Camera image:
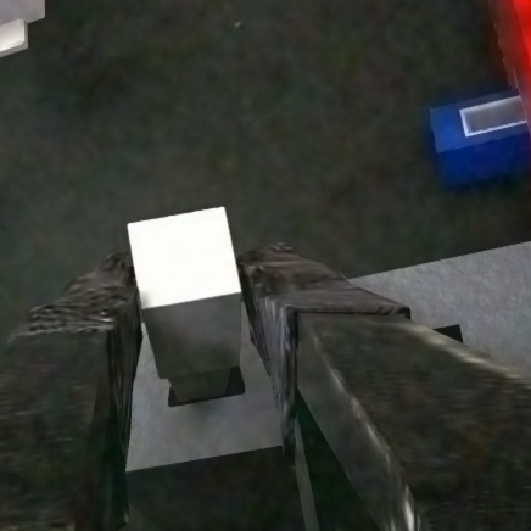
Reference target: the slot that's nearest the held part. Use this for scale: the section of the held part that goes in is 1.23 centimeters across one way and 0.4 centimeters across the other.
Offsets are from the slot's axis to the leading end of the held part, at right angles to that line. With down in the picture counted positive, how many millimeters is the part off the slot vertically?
3 mm
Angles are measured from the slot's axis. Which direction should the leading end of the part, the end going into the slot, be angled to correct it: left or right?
right
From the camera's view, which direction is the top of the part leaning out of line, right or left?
Right
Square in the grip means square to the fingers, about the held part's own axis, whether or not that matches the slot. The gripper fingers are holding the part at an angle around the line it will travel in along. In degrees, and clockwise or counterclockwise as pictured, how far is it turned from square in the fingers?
6 degrees, counterclockwise
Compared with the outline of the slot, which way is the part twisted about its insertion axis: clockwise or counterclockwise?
It's twisted counterclockwise.
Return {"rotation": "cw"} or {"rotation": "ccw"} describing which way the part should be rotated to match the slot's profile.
{"rotation": "cw"}
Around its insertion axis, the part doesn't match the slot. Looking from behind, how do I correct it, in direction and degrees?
Clockwise by 5°
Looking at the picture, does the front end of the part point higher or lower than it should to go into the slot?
higher
